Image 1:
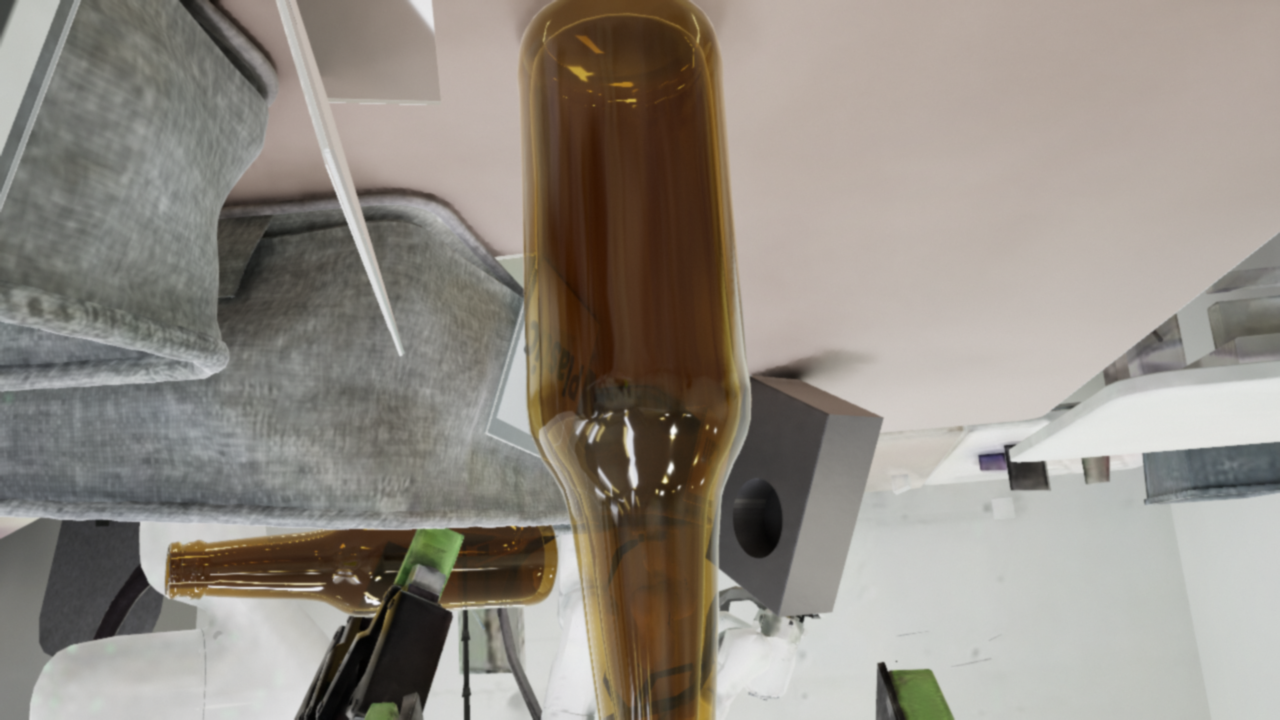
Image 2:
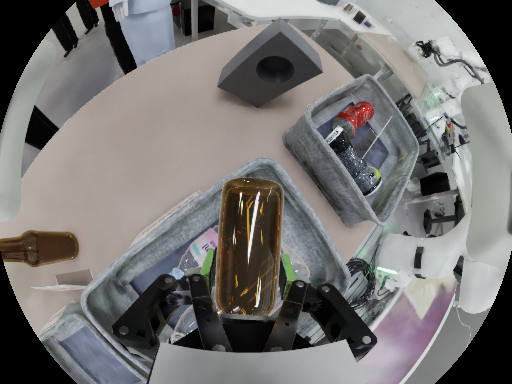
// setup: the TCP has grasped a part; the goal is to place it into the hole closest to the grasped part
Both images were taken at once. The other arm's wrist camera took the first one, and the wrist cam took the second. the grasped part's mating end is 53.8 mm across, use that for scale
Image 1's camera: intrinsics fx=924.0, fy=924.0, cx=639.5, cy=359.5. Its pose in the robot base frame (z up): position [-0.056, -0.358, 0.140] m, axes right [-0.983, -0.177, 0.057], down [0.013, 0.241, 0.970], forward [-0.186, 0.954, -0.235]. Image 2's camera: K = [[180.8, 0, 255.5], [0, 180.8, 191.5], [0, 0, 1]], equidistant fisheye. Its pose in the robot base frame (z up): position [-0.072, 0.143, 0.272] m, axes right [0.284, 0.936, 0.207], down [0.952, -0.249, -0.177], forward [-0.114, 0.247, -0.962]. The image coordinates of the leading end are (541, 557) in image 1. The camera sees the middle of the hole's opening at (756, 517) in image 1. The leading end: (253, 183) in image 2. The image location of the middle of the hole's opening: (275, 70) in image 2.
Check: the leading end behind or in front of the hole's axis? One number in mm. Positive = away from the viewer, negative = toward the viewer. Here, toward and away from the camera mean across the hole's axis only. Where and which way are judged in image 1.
-22.0
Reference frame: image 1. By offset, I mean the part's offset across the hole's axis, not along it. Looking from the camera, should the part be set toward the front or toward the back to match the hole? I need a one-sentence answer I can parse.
It should be set toward the back.
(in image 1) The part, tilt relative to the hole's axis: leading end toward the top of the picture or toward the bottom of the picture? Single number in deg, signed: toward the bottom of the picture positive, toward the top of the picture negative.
0
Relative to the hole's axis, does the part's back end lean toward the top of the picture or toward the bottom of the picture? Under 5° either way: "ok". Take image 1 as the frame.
ok
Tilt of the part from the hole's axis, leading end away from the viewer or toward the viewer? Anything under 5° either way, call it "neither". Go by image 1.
neither
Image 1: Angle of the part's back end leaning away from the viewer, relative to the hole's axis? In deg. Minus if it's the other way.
1
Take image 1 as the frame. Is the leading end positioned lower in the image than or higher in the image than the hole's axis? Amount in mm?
20.7 mm lower
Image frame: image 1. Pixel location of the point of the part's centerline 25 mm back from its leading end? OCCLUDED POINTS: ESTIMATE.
(500, 558)
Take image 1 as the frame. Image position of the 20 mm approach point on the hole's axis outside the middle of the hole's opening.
(733, 518)
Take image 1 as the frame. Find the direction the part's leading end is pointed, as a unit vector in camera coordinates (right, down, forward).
[0.86, 0.08, 0.51]
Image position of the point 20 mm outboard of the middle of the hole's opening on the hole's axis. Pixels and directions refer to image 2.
(274, 79)
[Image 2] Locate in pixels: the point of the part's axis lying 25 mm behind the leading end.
(251, 212)
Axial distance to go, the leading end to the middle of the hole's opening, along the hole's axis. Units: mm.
174.9 mm
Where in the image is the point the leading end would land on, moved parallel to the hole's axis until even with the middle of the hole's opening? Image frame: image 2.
(264, 56)
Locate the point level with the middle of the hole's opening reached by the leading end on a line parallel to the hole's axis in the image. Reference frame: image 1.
(779, 548)
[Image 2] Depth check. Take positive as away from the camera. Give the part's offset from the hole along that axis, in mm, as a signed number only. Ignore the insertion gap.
-26.0
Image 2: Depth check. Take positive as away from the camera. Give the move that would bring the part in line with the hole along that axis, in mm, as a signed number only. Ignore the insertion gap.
+26.0
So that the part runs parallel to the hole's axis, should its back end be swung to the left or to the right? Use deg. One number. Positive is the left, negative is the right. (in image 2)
1
